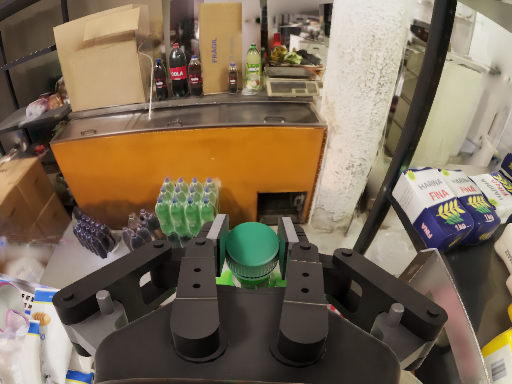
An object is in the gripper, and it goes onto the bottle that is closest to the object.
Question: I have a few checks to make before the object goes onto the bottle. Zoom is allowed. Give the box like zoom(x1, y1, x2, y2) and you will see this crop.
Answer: zoom(210, 220, 310, 320)
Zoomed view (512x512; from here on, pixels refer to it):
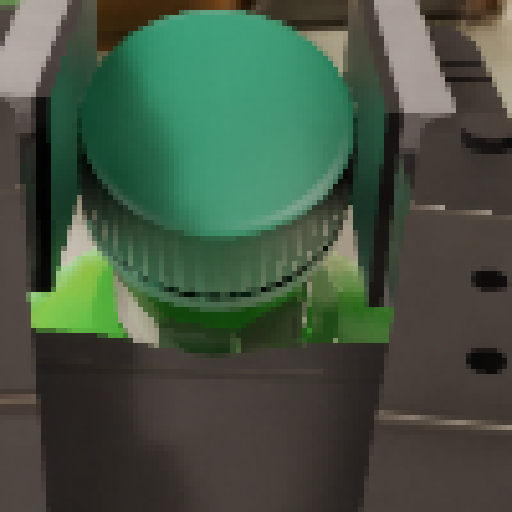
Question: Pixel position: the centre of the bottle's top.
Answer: (216, 251)
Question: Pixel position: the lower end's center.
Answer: (214, 190)
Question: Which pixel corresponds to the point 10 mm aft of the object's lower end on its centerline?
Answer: (216, 145)
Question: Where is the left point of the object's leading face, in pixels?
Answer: (81, 186)
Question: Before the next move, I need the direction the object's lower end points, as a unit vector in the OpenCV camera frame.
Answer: [-0.03, 0.71, 0.70]
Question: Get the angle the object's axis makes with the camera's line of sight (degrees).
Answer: 31
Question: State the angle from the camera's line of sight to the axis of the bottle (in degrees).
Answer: 32
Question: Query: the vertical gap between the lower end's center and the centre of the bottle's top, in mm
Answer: 12.9
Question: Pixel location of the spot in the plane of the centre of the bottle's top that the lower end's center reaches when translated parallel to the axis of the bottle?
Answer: (214, 249)
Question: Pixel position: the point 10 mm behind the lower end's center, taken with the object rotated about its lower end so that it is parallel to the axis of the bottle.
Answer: (215, 139)
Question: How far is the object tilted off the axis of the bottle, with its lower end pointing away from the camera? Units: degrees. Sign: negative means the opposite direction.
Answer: 4
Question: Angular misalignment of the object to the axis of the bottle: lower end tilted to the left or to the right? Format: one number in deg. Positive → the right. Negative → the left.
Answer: -1
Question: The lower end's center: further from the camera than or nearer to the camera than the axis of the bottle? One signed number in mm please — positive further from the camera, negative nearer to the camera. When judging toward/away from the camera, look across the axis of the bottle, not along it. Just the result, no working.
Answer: 0.4
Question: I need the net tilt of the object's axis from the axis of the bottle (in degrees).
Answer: 4
